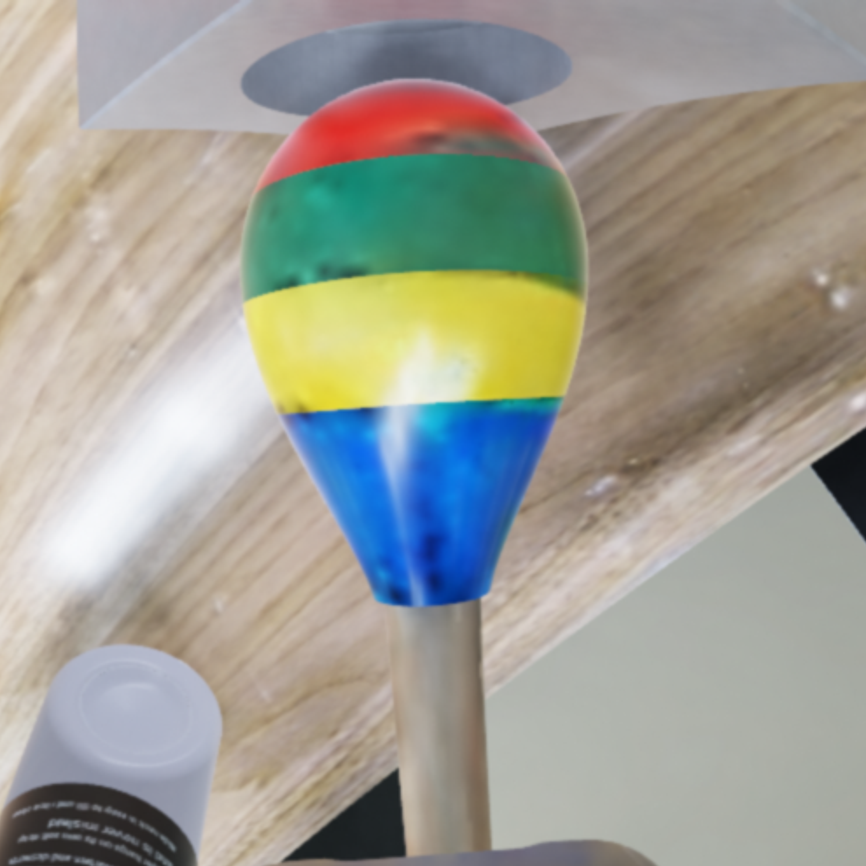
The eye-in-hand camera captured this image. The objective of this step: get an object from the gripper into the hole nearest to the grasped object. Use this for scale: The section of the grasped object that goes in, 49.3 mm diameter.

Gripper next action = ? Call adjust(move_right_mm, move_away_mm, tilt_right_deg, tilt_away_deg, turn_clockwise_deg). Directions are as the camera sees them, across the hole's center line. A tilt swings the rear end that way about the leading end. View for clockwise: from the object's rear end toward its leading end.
adjust(0.2, 0.0, 0, 0, 0)
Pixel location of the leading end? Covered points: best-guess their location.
(405, 85)
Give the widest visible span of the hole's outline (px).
333 px
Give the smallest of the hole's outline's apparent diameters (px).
98 px
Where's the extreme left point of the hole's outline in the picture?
(242, 92)
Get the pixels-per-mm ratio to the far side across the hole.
1.9
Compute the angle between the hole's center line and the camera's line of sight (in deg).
70°
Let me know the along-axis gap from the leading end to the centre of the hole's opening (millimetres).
1.9 mm
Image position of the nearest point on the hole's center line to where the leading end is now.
(406, 85)
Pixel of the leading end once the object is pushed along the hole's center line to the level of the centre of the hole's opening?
(405, 75)
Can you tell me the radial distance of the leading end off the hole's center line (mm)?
0.2 mm
